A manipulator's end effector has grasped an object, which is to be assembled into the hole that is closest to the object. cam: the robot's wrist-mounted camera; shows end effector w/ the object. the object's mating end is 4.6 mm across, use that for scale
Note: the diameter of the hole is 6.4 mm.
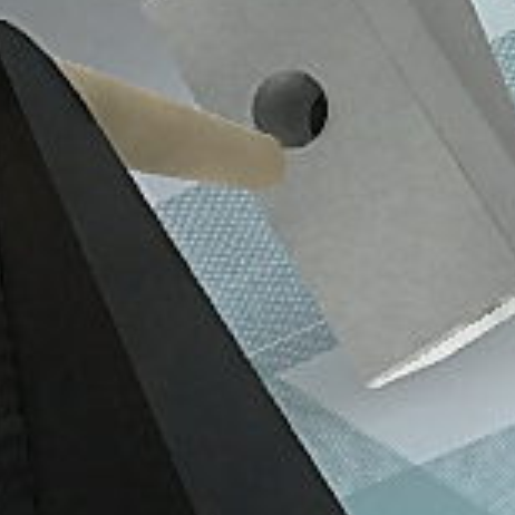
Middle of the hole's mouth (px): [289, 109]
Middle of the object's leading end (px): [261, 163]
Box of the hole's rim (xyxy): [252, 69, 328, 149]
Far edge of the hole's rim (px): [252, 104]
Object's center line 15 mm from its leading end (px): [180, 141]
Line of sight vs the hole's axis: 17°
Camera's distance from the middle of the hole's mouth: 13.4 cm
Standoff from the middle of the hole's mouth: 16.9 mm
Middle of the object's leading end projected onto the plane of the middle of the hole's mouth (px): [326, 168]
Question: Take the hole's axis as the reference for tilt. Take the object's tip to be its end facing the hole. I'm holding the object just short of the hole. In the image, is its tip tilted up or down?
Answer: Down
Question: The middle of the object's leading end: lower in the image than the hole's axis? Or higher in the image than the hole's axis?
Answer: Lower
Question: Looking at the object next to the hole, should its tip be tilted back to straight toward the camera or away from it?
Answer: Its tip should be tilted back away from the camera.
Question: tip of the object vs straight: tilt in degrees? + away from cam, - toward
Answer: -2°
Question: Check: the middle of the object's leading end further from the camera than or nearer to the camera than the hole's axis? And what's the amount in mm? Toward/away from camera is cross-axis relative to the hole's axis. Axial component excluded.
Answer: 3.7 mm nearer
